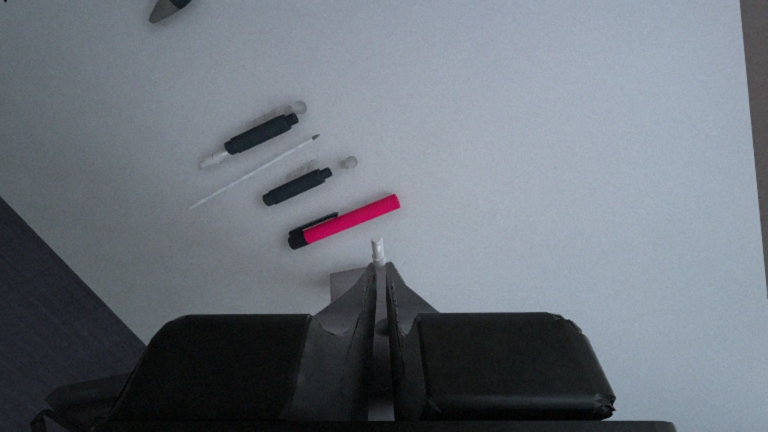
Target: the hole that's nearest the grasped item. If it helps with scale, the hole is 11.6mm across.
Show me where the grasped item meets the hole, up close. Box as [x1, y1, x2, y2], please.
[270, 190, 450, 370]
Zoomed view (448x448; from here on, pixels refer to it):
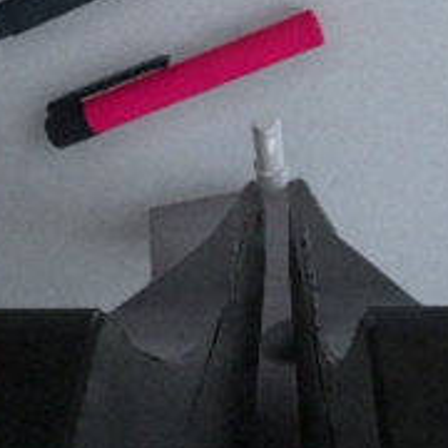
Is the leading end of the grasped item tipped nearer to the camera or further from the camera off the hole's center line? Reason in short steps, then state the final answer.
If it were straight, the grasped item would be seen about 61° from end-on
It's seen about 35° from end-on
Its rear end leans 61 - 35 = 26° nearer to the camera, so its leading end points further from the camera
Answer: further
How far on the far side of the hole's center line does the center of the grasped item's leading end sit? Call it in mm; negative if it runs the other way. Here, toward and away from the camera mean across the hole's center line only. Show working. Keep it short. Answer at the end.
Leading end at x=274, y=193, hole at x=293, y=340
Gap along the axis ≈ 29.6 mm
Pushed straight in, it lands at x=290, y=314
Its miss has a component of 26.2 px further from the camera
Scale that way ≈ 3.24 px/mm
Offset = 26.2 / 3.24 = 8.1 mm
Answer: 8.1
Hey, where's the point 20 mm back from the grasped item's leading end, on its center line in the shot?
x=266, y=129
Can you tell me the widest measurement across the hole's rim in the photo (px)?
57 px
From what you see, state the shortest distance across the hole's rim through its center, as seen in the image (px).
39 px
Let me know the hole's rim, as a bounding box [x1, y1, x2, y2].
[265, 321, 321, 361]
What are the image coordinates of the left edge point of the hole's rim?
x=264, y=344
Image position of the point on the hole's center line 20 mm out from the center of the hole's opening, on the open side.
x=281, y=257
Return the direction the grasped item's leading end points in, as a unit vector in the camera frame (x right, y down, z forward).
[0.06, 0.70, 0.71]
